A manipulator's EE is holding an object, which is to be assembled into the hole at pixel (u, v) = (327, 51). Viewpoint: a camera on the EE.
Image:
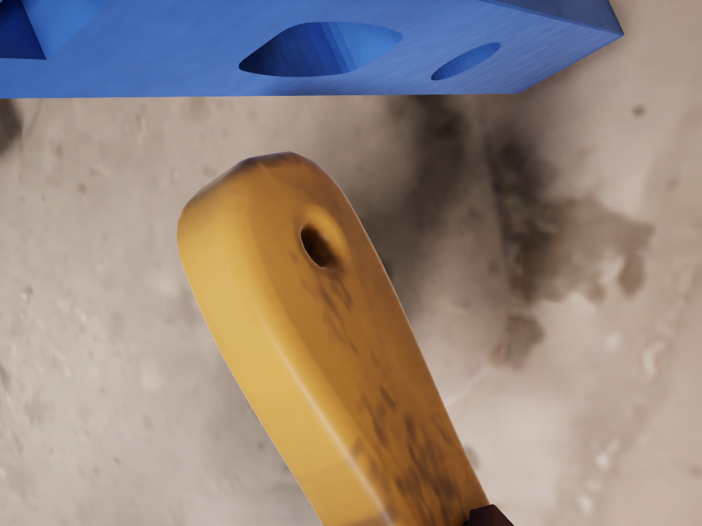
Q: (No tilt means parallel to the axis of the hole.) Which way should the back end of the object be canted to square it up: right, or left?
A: It should be canted left.

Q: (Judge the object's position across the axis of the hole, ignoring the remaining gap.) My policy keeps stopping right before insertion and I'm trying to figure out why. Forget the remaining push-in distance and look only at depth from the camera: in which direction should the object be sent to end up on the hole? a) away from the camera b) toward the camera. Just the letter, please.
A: a

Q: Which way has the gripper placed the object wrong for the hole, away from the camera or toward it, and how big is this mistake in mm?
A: Toward the camera, 5.9 mm.

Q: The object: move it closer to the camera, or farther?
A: Farther

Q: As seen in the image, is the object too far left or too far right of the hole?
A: Too far left

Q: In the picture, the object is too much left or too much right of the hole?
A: Too much left
